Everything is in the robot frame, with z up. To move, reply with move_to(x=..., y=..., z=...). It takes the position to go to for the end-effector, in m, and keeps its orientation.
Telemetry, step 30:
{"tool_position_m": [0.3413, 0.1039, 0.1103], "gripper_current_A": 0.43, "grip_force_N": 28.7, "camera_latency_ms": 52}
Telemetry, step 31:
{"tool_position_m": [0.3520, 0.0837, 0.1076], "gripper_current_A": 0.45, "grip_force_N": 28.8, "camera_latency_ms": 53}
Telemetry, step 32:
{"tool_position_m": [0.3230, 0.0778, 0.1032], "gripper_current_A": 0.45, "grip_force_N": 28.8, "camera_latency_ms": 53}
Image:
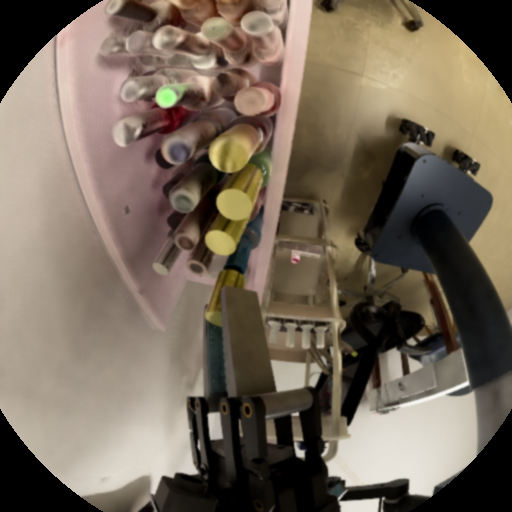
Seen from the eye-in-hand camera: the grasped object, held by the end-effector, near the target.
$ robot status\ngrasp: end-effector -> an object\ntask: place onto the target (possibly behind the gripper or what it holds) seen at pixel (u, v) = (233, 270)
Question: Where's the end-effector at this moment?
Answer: [0.3230, 0.0778, 0.1032]
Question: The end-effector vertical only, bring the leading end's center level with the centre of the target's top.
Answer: move_to(x=0.3230, y=0.0778, z=0.0995)
